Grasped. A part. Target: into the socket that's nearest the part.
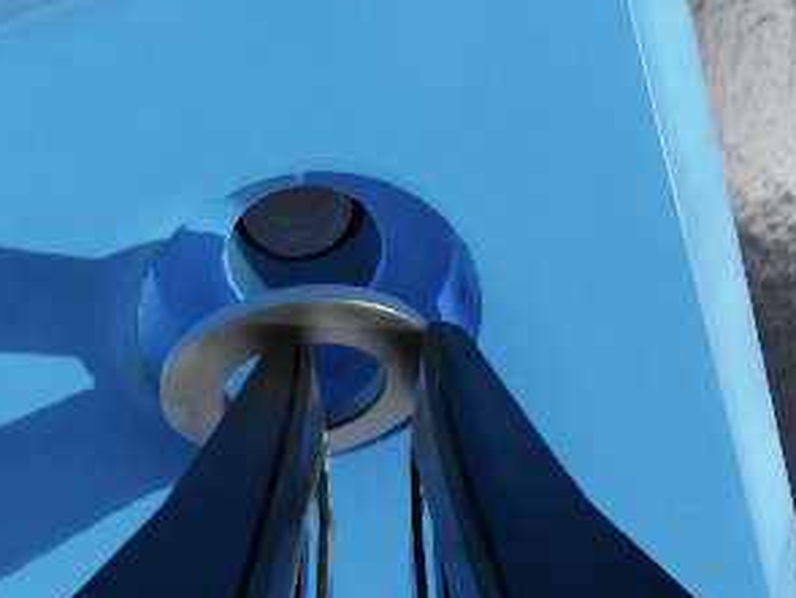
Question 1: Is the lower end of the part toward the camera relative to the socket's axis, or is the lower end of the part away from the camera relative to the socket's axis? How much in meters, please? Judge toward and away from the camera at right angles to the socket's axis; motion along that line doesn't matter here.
away, 0.0002 m

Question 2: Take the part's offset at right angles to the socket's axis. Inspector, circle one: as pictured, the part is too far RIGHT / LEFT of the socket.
Left

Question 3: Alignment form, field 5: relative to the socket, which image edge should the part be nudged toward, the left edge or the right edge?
Right edge

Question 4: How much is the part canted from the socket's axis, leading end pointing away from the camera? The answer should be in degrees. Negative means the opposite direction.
-18

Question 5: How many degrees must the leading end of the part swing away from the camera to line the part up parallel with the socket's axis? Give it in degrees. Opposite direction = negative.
+18
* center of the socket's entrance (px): (313,325)
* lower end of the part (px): (301,369)
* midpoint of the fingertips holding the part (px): (363,375)
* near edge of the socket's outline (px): (299,173)
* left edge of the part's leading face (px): (162,390)
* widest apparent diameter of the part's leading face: 277 px
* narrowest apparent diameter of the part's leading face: 155 px
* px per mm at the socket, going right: 8.6
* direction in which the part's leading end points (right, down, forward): [-0.16, -0.63, 0.76]
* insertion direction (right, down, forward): [-0.13, -0.36, 0.92]
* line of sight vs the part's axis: 58 degrees
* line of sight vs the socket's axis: 37 degrees
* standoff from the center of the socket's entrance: 0.0072 m
